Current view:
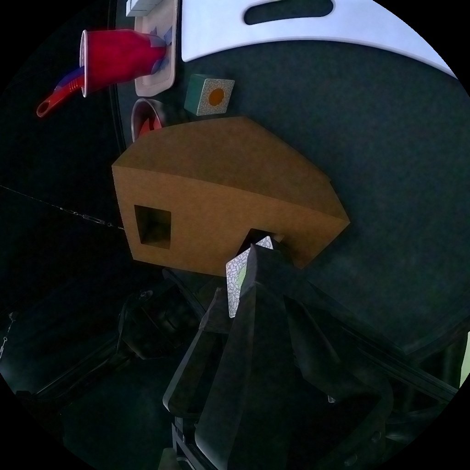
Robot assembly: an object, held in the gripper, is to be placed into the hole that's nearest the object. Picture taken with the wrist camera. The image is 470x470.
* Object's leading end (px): [256, 256]
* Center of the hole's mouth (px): [256, 249]
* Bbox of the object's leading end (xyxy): [225, 234, 289, 272]
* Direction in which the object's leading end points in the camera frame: [-0.08, -0.75, 0.66]
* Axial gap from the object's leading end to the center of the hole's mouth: 5.0 mm
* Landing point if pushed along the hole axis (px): [256, 249]

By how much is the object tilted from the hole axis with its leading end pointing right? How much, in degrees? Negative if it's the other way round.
-6

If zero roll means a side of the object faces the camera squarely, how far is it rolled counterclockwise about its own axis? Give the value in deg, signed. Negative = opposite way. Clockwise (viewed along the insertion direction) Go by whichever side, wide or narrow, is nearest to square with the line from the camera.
35

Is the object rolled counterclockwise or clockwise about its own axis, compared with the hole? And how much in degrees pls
Clockwise, 28 degrees

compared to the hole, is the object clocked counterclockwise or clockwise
clockwise

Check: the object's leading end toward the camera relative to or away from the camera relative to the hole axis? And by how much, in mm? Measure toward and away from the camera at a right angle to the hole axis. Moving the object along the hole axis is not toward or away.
Toward, 0.1 mm
